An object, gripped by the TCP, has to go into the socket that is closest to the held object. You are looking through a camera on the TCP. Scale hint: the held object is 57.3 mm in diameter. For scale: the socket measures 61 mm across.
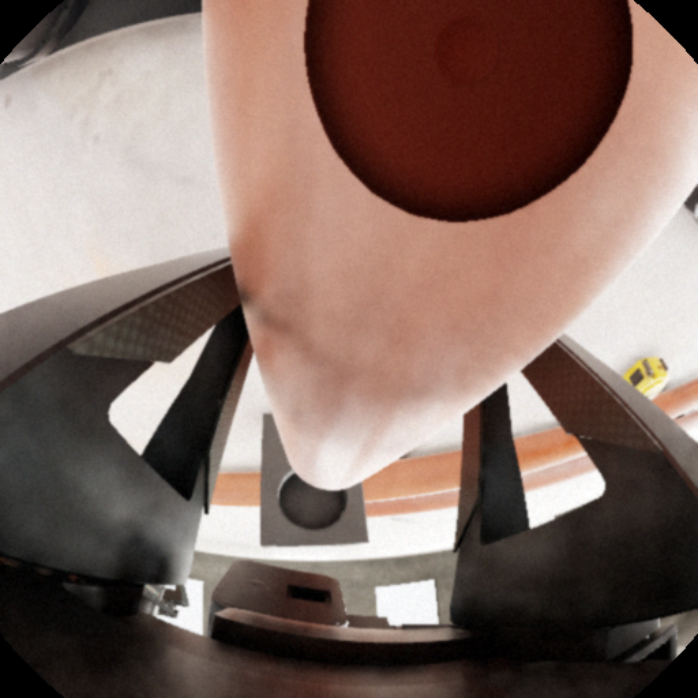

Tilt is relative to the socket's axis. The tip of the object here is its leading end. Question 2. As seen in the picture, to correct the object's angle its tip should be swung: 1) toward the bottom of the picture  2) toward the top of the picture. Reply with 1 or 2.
1
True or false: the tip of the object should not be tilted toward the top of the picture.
True
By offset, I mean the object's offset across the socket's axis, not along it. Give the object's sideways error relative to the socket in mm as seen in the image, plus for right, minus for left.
+4.6 mm
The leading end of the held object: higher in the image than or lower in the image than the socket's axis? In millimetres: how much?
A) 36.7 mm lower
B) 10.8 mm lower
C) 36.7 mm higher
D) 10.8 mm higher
D
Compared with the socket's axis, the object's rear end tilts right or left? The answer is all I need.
left
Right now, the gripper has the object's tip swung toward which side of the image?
Right
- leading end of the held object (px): [332, 443]
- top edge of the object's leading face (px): [334, 399]
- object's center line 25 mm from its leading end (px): [336, 433]
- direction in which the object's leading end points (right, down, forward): [-0.13, 0.50, 0.86]
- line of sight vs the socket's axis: 13°
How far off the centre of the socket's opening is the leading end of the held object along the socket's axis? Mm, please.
Can't tell exactly from nearly end-on: about 87 to 116 mm. A look from the side would settle it.
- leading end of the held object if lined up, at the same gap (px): [324, 459]
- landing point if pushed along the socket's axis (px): [318, 485]
